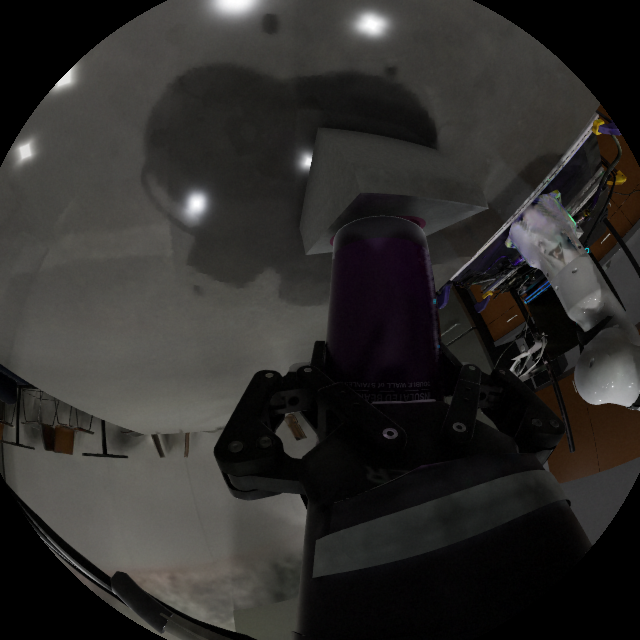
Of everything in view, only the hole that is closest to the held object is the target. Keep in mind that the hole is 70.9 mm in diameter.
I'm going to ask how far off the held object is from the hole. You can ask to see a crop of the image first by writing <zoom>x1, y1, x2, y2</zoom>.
<zoom>180, 100, 500, 420</zoom>
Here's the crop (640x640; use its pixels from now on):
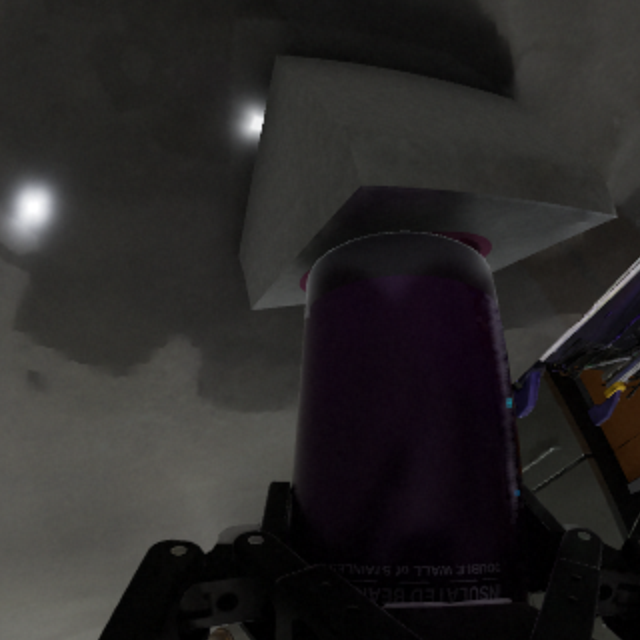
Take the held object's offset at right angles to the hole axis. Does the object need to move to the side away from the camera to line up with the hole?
Yes
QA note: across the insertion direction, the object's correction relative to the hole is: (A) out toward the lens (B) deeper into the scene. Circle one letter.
B
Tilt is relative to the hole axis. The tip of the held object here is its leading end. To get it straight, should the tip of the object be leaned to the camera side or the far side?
Lean it 16° to the camera side.
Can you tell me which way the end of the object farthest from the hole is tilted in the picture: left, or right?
Left
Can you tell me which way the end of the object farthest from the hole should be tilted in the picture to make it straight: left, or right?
Right
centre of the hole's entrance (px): (396, 268)
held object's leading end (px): (399, 281)
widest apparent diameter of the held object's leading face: 183 px
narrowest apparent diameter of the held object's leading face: 91 px
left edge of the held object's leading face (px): (311, 290)
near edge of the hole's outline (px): (389, 242)
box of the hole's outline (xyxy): [310, 235, 480, 293]
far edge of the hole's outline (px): (400, 286)
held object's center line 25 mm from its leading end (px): (403, 344)
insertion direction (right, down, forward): [-0.19, -0.98, -0.04]
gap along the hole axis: 11 mm
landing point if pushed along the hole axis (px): (393, 254)
